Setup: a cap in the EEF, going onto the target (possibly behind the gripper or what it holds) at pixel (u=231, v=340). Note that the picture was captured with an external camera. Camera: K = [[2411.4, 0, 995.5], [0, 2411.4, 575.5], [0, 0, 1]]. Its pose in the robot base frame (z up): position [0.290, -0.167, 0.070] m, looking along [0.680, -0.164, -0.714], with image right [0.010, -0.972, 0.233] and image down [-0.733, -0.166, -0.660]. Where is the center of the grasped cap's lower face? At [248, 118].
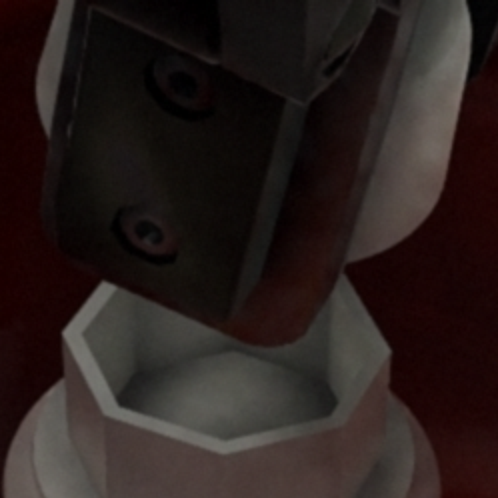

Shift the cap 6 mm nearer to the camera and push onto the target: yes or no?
No. Swing the cap's top 9.3 degrees to the left and 5.7 degrees further from the camera, pivoting on its bottom. Then make that move, and push it straight on.

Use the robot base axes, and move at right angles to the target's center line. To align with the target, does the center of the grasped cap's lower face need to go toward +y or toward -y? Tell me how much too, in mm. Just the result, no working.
0 mm

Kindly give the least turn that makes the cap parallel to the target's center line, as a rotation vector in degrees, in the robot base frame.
[-10, 4, 0]
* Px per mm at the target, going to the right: 12.4
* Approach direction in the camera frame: [-0.23, 0.66, 0.71]
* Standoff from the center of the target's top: 19 mm
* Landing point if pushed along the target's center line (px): [246, 295]
